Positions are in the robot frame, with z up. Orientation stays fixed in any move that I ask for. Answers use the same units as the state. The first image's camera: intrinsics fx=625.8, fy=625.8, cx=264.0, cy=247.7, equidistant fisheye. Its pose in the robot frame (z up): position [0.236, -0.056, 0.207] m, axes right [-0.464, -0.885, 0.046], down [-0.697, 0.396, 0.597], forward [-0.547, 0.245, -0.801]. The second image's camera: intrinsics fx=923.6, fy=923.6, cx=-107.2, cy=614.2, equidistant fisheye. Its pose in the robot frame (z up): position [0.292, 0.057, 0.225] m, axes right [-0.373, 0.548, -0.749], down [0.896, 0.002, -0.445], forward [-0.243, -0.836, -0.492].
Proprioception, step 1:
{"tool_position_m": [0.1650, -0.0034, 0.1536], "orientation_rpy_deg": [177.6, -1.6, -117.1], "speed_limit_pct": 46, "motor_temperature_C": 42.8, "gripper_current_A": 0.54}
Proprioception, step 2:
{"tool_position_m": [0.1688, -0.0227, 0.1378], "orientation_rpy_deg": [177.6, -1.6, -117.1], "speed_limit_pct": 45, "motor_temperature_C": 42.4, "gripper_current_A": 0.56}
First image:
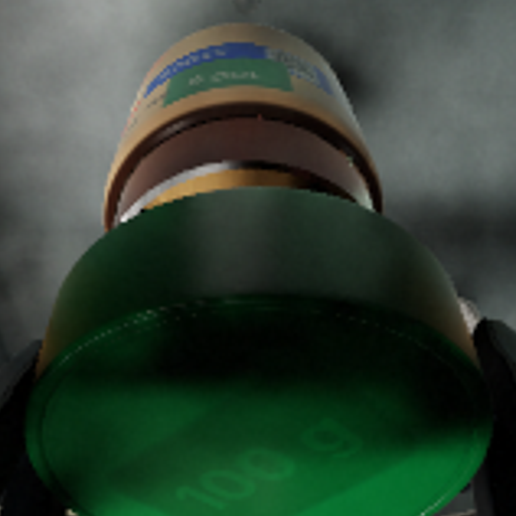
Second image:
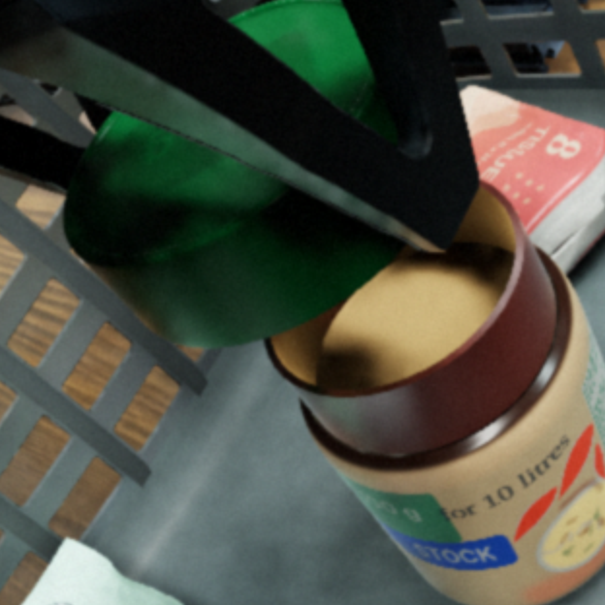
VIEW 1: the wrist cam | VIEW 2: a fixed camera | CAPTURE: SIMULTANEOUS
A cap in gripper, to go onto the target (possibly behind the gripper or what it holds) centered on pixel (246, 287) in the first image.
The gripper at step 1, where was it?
[0.1650, -0.0034, 0.1536]
